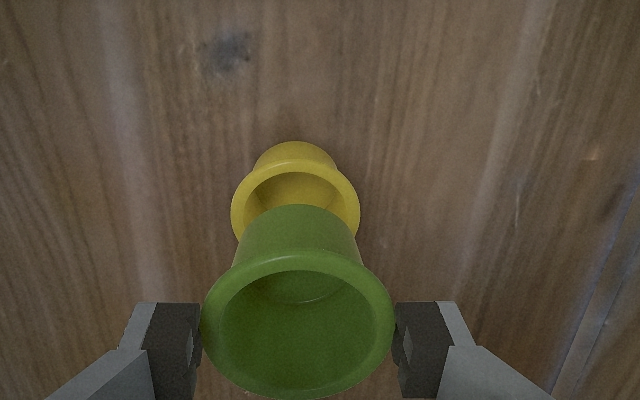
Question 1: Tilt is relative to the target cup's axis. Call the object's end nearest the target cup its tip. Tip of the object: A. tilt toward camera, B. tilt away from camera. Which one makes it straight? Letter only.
A
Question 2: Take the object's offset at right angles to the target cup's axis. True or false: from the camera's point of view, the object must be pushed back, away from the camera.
True
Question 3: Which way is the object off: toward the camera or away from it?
Toward the camera, 13.1 mm.
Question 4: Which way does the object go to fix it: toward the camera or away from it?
Away from the camera, 13.1 mm.
